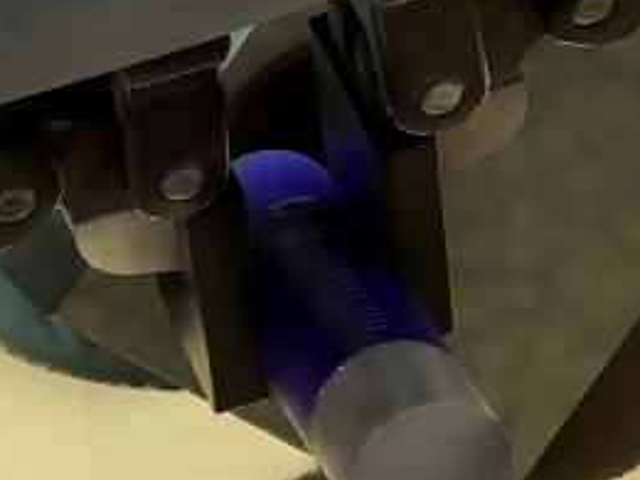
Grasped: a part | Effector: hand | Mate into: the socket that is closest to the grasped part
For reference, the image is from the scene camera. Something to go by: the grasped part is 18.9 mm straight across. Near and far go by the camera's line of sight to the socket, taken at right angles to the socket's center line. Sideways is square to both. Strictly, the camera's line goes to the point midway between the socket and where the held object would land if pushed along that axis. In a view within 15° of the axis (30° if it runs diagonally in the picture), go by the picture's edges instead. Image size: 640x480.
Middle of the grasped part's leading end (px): [264, 222]
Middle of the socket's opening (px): [312, 144]
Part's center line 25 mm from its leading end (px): [323, 313]
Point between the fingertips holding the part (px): [308, 318]
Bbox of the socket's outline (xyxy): [221, 50, 402, 237]
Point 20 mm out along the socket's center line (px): [398, 220]
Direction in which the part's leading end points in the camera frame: [-0.25, -0.44, 0.86]
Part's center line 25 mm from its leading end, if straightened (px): [371, 321]
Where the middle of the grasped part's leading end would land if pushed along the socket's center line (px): [238, 199]
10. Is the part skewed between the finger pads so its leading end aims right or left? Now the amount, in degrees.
0.3 degrees right
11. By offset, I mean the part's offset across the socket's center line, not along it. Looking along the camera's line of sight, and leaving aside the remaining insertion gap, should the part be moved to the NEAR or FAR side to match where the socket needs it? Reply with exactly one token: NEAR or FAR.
FAR
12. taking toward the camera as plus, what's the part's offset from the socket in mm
+2.9 mm
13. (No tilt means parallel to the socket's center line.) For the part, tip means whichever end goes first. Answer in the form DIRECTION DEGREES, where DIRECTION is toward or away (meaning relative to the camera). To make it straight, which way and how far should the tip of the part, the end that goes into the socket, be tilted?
toward 12.7
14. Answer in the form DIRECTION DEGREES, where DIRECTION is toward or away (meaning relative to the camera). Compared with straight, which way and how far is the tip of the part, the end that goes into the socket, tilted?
away 12.7
